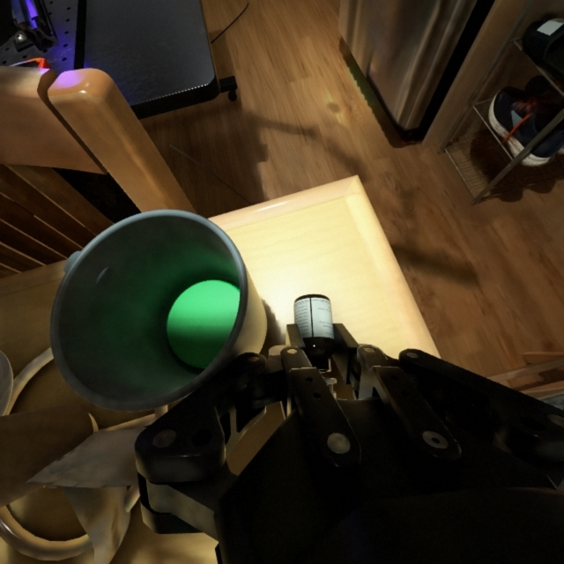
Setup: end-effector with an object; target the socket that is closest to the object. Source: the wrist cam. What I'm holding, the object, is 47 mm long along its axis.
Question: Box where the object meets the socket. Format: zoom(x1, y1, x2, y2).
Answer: zoom(230, 250, 380, 400)
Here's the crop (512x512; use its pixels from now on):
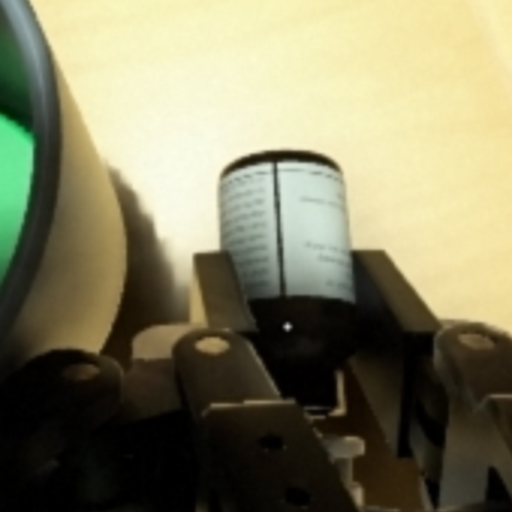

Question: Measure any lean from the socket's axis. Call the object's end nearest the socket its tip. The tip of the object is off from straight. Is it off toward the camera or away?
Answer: toward

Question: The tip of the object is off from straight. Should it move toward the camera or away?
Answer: away

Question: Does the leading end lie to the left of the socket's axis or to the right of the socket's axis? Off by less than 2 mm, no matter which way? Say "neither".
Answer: neither

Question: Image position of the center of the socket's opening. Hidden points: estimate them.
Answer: (296, 437)

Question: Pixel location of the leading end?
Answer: (295, 413)

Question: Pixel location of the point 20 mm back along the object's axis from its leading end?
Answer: (288, 303)

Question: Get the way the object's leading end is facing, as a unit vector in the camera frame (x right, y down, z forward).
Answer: [0.01, 0.90, -0.44]

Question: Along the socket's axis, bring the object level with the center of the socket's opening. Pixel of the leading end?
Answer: (296, 439)

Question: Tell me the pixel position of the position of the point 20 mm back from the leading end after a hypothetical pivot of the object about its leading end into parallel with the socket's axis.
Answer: (292, 300)
